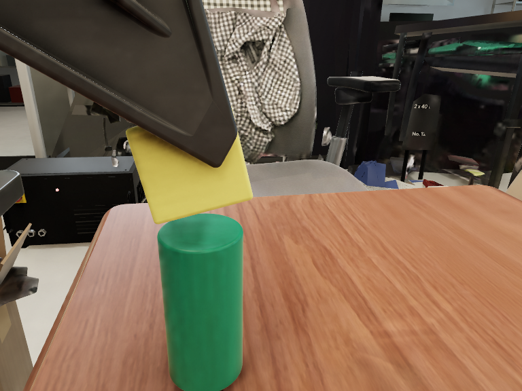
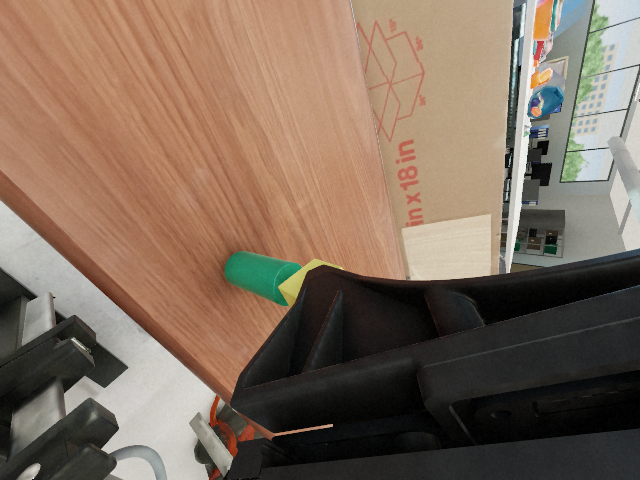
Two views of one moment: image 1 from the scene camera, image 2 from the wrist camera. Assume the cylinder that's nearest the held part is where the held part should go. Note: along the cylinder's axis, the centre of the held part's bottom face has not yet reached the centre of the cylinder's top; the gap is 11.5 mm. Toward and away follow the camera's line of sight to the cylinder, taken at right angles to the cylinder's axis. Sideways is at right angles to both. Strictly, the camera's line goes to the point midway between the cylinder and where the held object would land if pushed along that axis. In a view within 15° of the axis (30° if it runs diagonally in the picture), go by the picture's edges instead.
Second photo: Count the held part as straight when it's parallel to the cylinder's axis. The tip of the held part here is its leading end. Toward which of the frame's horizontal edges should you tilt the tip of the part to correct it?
Toward the bottom edge
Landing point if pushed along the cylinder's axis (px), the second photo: (294, 284)
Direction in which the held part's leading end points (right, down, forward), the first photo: [0.23, 0.94, 0.25]
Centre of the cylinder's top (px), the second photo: (291, 284)
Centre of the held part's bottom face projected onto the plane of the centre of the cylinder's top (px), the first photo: (206, 232)
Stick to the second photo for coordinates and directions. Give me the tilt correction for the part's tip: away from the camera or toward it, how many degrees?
Toward the camera, 15°
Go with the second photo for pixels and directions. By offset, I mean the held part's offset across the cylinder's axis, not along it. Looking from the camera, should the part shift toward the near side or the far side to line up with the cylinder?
Near side
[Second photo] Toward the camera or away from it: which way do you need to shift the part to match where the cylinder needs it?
Toward
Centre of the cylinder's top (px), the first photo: (200, 229)
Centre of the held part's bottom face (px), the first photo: (205, 201)
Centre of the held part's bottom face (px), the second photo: (306, 288)
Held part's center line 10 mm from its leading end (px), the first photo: (196, 172)
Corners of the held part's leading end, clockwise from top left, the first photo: (164, 202), (245, 181), (254, 199), (154, 226)
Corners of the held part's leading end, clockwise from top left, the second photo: (276, 286), (314, 257), (331, 291), (297, 320)
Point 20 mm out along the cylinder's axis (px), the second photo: (313, 291)
